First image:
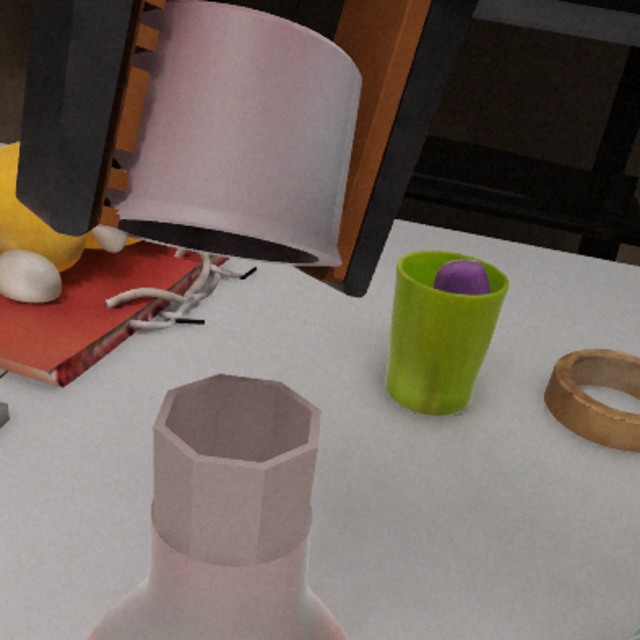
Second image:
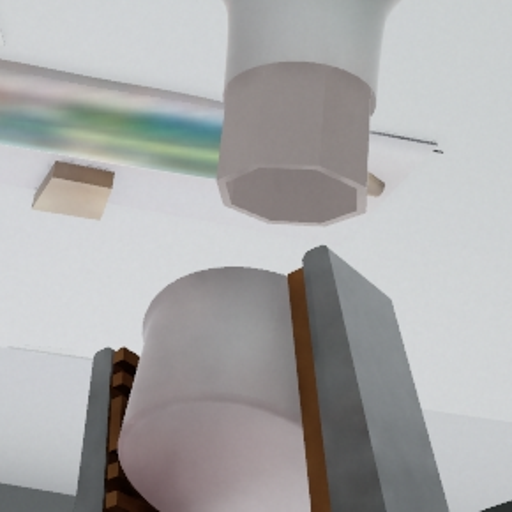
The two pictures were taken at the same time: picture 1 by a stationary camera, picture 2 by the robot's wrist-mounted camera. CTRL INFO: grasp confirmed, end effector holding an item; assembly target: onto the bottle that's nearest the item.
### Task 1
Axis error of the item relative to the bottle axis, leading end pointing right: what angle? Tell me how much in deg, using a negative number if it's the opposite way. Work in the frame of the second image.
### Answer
+1
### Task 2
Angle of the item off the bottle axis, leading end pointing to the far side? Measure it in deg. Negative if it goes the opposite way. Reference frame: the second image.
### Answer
+28
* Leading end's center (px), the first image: [216, 243]
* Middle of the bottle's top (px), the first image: [240, 417]
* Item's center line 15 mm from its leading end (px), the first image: [233, 118]
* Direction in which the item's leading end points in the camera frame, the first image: [-0.16, 0.98, 0.13]
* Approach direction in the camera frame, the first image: [-0.12, 0.80, 0.58]
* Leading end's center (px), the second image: [247, 347]
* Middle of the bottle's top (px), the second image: [290, 196]
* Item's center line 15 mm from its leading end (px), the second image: [235, 429]
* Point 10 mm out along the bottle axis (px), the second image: [286, 255]
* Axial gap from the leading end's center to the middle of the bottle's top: 25 mm
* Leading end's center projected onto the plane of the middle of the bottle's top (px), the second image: [261, 194]
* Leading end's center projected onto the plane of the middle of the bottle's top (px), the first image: [209, 411]
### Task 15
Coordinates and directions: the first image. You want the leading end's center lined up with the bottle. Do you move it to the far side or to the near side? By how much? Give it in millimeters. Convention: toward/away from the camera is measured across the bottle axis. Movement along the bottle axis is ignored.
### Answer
1 mm to the near side
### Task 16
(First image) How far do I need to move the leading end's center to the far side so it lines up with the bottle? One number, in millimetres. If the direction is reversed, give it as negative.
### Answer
-1
